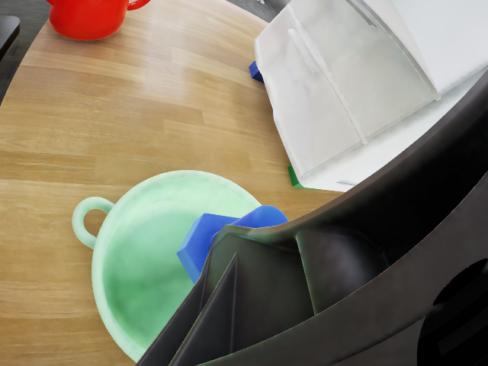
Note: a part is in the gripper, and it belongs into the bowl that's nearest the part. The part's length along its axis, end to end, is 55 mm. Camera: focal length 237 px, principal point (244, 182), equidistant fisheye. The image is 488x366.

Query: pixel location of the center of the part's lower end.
(214, 256)

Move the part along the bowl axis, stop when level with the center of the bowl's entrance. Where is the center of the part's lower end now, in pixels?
(201, 260)

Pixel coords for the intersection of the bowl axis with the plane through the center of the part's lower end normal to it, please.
(226, 272)

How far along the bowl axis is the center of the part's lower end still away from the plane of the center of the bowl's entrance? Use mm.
18 mm

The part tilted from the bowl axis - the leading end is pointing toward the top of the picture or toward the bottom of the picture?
Down

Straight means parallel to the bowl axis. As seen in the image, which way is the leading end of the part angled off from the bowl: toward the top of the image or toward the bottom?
bottom

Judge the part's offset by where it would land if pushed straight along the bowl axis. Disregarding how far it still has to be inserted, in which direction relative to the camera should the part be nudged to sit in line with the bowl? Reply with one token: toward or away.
away

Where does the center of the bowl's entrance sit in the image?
(211, 274)

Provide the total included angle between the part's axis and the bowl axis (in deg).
4
